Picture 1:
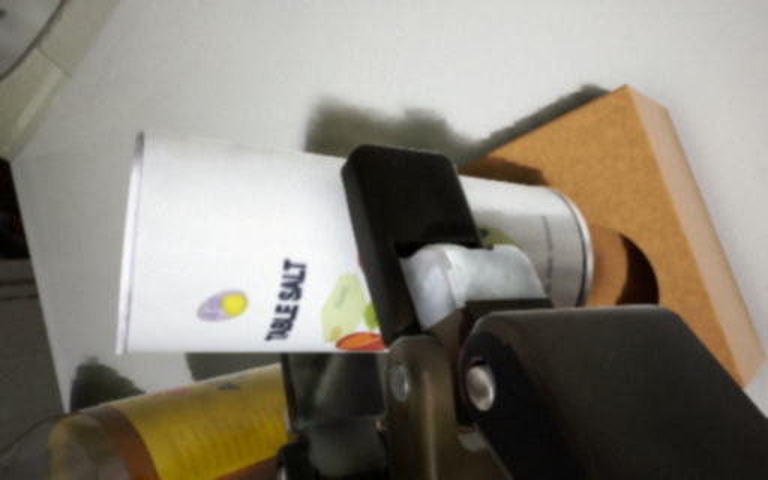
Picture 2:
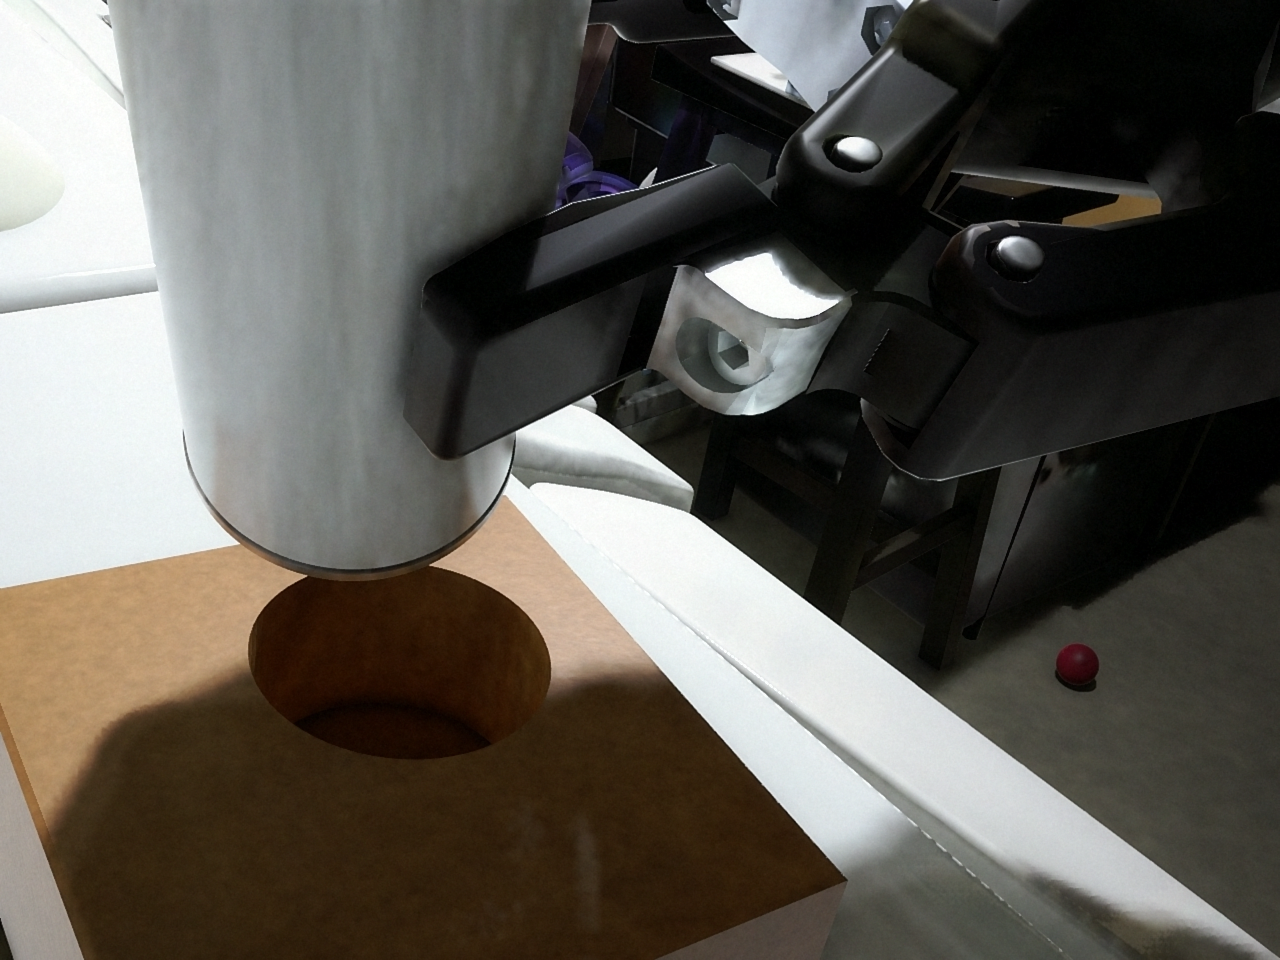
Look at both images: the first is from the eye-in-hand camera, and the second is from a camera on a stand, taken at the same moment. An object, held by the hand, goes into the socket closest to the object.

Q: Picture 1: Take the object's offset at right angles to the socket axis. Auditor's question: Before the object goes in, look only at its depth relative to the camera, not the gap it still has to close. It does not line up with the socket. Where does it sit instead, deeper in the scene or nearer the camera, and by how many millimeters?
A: Nearer the camera, 3 mm
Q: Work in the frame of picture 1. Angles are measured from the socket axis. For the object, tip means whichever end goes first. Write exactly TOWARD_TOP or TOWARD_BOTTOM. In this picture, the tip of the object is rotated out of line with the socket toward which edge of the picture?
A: TOWARD_BOTTOM
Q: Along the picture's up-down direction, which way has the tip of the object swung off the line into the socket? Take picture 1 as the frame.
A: Downward
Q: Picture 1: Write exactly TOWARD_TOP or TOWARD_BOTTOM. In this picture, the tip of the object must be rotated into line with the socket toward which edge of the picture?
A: TOWARD_TOP
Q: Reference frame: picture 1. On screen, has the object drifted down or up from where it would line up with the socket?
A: Up
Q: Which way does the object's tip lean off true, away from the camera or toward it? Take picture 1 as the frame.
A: Toward
